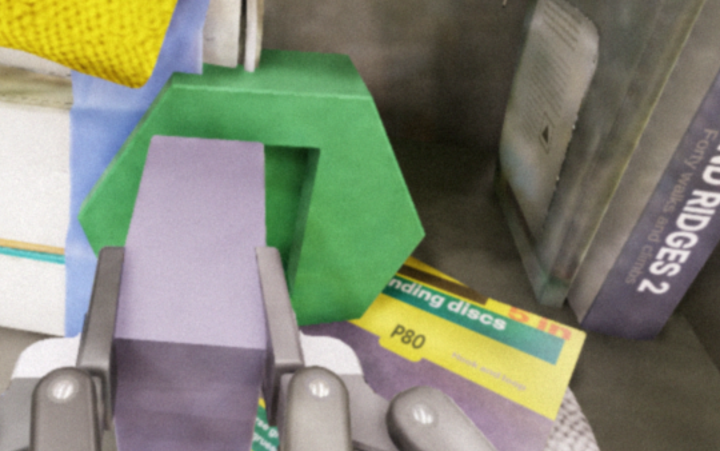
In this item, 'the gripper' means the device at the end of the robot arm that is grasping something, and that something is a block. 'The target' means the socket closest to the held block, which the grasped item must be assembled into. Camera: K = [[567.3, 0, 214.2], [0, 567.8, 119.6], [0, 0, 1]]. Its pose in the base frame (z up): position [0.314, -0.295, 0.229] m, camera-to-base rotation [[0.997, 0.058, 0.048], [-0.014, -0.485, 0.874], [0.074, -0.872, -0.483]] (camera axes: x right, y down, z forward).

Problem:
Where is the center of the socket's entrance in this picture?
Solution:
(253,227)
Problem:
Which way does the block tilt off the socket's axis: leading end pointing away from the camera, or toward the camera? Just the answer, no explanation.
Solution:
Toward
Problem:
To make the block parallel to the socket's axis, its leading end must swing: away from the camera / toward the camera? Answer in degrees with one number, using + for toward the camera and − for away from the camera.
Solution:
-6
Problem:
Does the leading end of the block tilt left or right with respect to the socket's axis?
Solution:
Right
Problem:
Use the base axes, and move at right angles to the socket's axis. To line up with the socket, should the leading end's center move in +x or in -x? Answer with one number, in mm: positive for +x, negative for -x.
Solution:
21
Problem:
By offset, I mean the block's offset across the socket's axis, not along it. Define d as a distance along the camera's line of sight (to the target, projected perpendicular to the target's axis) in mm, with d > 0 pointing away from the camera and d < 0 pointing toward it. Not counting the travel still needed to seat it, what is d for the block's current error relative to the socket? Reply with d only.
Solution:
-20
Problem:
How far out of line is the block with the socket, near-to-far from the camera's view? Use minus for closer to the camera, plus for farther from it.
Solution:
-20 mm
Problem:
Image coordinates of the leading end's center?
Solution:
(204,219)
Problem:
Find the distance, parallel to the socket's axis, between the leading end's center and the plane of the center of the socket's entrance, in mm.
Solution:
18 mm
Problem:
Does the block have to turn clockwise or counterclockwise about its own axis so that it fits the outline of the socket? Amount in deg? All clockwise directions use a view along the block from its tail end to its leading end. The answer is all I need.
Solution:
Clockwise, 2°
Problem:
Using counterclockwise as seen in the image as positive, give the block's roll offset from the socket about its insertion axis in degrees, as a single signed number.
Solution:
2
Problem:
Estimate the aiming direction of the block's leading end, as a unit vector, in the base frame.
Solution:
[0.06, 0.99, 0.12]
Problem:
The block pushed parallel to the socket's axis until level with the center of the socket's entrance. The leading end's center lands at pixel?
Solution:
(204,189)
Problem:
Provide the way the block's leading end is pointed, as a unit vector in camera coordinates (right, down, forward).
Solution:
[0.06, -0.58, 0.81]
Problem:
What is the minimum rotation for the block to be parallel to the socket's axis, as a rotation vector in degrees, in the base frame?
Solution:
[-7, 0, 4]
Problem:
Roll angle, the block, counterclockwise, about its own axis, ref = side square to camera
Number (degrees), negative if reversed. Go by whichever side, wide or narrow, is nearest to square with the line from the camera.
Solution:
3
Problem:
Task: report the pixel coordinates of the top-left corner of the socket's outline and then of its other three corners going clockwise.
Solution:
(209,141), (321,147), (291,299), (196,295)
